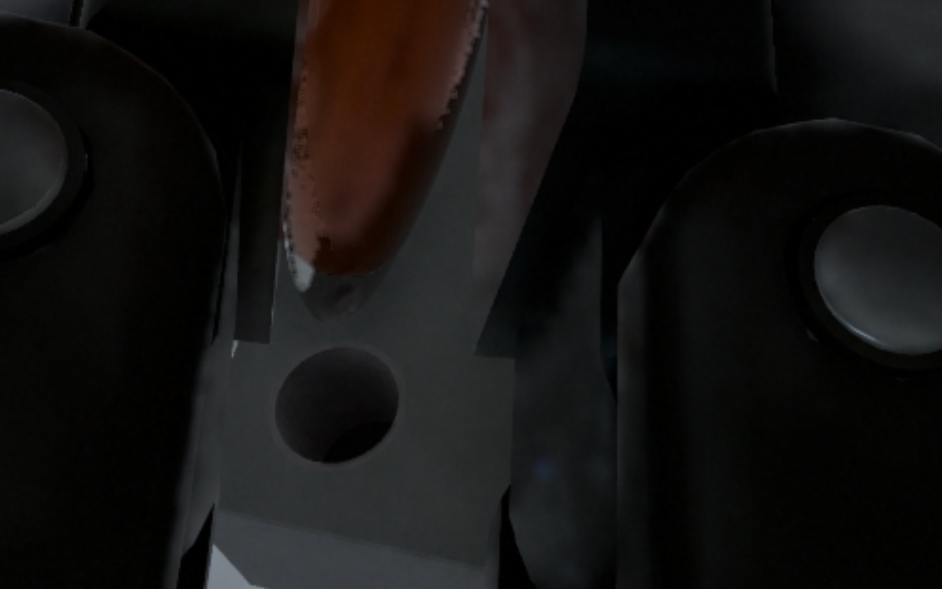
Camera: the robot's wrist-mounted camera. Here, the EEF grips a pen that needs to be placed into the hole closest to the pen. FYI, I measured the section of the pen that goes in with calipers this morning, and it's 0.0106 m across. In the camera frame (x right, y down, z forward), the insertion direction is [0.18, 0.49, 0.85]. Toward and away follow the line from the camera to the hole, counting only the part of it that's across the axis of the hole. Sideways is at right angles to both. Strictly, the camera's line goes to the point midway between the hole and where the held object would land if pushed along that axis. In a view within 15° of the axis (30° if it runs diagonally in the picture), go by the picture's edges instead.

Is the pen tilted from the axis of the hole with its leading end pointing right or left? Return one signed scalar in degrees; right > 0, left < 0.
-15.7

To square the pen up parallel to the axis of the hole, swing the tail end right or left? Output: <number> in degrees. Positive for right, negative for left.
-15.7

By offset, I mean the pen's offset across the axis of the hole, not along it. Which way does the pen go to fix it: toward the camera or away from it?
Toward the camera, 4.4 mm.

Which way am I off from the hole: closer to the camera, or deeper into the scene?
Deeper into the scene.

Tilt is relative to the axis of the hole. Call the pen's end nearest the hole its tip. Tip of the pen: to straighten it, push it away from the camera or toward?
Toward

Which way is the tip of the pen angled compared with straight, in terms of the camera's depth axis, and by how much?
Away from the camera, 10.7°
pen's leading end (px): (329,306)
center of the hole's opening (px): (336,404)
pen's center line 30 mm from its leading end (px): (366,118)

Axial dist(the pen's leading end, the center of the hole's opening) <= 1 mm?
no
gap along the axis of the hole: 8.6 mm
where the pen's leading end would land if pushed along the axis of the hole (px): (351,350)
